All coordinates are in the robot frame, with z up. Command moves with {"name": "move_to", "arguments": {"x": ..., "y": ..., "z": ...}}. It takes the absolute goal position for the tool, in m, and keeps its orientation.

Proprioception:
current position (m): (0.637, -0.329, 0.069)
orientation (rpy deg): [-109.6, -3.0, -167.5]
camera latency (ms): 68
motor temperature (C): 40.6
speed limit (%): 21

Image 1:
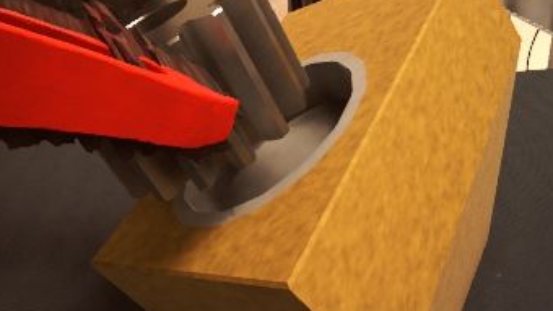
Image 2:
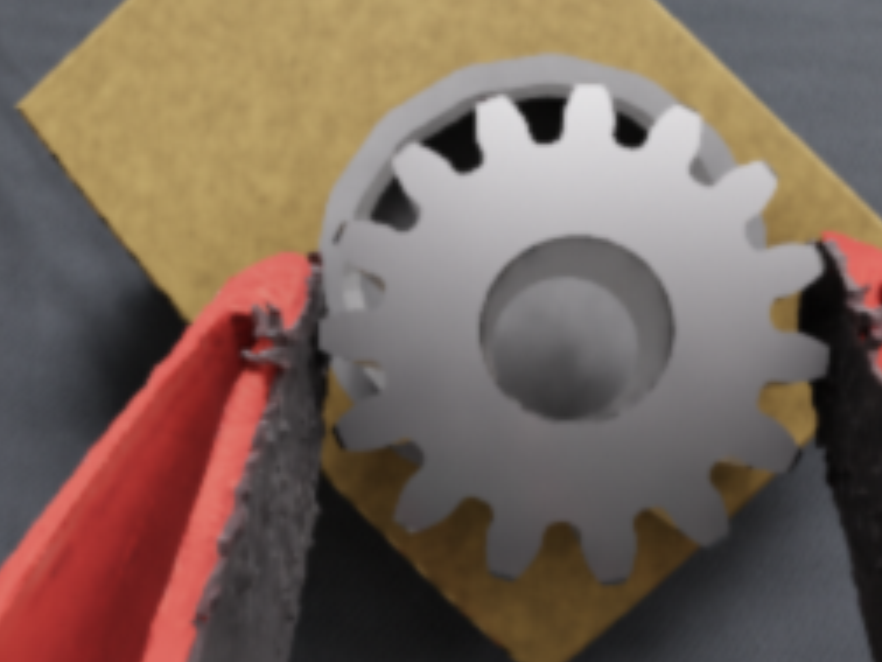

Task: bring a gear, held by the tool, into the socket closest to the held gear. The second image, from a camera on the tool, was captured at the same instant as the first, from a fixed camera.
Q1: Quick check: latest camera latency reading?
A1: 68 ms
